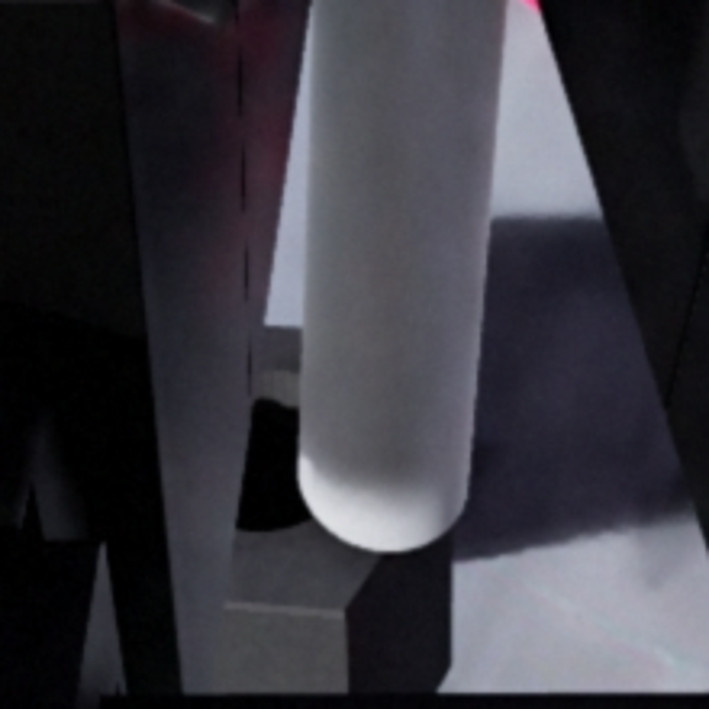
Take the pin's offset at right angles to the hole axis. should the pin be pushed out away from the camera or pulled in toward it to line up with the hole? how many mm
pushed out away from the camera, 6.1 mm
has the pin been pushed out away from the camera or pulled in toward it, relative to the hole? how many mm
pulled in toward the camera, 6.1 mm
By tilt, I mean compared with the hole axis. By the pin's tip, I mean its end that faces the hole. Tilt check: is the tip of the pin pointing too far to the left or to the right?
left
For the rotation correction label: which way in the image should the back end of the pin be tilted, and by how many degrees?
Left, 3°
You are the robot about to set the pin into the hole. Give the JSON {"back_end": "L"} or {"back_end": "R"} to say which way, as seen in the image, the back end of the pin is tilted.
{"back_end": "R"}
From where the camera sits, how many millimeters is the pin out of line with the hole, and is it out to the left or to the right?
14.0 mm, to the right
